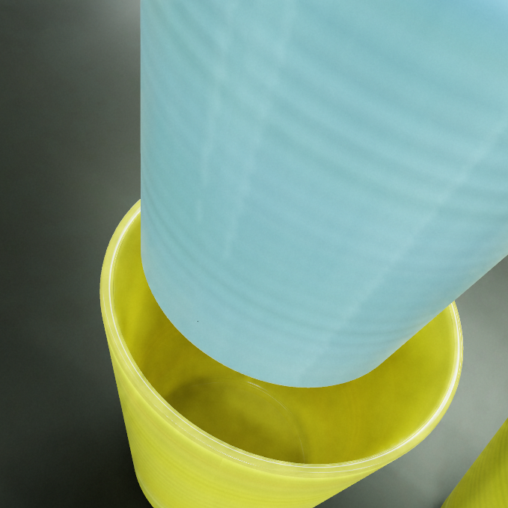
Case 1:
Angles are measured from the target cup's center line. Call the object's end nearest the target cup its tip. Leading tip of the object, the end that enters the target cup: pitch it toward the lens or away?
Away

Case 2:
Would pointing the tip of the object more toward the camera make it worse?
Yes

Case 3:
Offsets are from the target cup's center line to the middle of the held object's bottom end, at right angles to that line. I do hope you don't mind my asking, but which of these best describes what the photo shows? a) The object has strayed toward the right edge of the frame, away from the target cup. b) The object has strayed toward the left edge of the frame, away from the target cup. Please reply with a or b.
b

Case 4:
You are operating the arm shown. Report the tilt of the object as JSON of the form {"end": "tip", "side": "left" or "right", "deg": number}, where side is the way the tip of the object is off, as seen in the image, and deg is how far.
{"end": "tip", "side": "left", "deg": 2}

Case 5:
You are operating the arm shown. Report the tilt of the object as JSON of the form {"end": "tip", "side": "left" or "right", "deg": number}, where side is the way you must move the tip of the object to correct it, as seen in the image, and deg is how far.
{"end": "tip", "side": "right", "deg": 2}

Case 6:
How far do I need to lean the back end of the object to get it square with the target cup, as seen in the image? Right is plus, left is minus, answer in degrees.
-2°
